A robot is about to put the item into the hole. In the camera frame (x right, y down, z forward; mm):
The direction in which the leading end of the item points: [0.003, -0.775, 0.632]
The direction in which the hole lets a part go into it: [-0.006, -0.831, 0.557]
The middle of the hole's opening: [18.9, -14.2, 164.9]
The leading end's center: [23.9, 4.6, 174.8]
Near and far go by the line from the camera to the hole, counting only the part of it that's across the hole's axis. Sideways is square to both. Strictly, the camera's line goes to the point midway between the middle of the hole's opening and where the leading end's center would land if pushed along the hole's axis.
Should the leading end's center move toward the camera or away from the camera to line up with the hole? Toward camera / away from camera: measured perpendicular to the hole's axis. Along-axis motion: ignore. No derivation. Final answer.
toward
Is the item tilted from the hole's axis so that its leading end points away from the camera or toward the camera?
away
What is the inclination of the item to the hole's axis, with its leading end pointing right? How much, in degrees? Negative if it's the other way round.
0
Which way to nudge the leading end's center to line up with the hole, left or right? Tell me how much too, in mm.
left, 2.0 mm
